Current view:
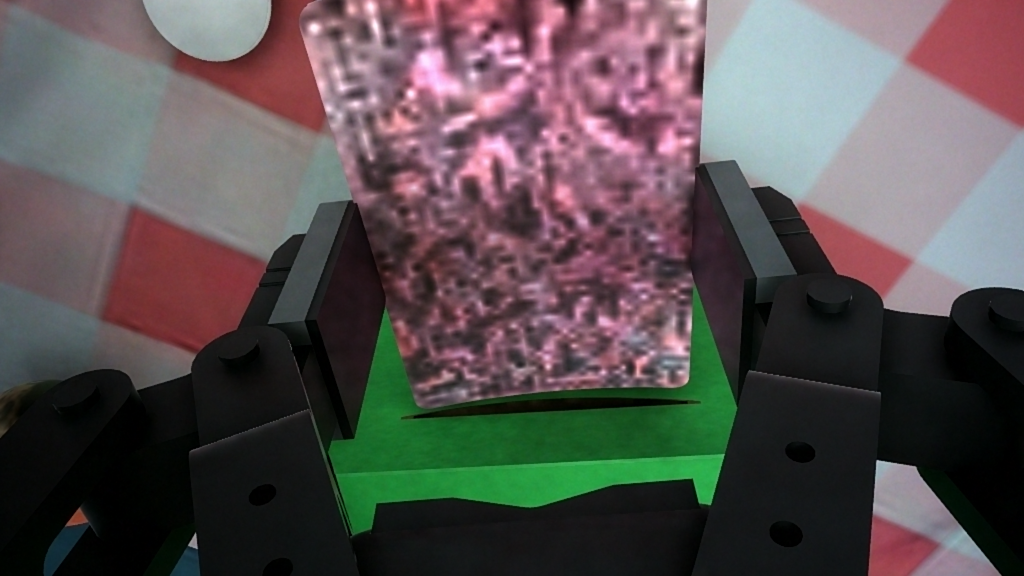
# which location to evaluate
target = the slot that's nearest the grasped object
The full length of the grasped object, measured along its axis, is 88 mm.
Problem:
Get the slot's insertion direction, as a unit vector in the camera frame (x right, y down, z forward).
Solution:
[0.07, 0.87, 0.49]

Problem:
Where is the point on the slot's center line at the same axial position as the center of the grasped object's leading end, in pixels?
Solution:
[548, 395]

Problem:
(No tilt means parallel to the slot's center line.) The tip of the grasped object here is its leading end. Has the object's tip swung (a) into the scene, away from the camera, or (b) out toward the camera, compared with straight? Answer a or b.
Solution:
a

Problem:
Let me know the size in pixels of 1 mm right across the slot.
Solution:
4.7

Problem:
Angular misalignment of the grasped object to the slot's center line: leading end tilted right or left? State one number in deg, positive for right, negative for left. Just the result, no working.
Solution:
+3

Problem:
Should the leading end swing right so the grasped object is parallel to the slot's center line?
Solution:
no

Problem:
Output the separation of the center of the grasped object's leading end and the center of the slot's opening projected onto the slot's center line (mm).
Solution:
3 mm

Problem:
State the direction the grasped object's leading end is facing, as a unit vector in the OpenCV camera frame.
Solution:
[0.12, 0.74, 0.66]

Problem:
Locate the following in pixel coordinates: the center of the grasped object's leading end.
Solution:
[551, 394]

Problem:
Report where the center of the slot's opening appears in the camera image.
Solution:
[549, 405]

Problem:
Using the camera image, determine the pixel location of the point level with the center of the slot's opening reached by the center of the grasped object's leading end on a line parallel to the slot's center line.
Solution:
[552, 404]
